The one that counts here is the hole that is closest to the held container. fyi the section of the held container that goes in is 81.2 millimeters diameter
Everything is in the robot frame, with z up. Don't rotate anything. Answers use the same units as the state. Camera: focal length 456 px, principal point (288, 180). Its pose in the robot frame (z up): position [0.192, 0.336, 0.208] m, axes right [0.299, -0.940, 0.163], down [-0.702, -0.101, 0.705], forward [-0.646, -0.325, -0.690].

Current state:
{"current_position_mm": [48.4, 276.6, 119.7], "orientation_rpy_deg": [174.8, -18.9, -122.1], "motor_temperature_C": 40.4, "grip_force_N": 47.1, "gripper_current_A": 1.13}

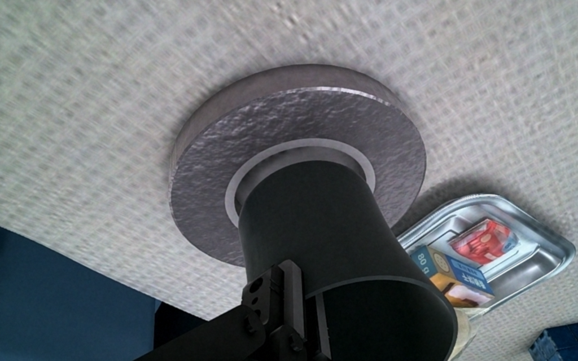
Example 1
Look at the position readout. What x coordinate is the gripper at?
48.4 mm
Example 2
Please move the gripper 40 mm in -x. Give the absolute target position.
[8.4, 276.6, 119.7]
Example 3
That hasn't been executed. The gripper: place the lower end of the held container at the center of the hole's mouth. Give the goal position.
[47.3, 276.1, 100.3]
